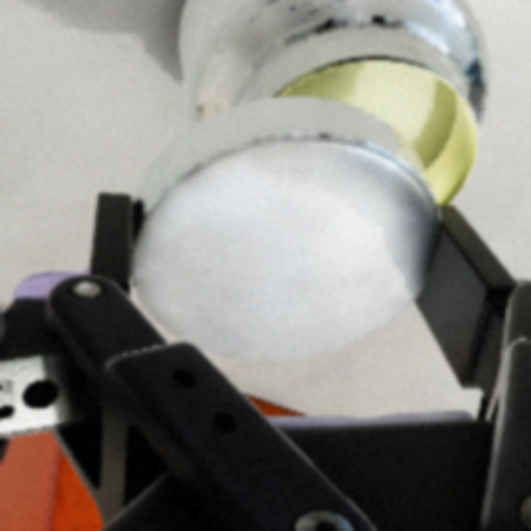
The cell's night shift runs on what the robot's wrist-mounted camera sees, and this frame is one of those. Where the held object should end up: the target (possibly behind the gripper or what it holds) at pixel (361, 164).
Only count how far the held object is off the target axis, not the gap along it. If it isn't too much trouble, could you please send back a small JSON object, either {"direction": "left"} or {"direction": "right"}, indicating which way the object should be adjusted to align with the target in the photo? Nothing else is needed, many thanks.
{"direction": "right"}
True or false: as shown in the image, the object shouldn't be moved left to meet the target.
True
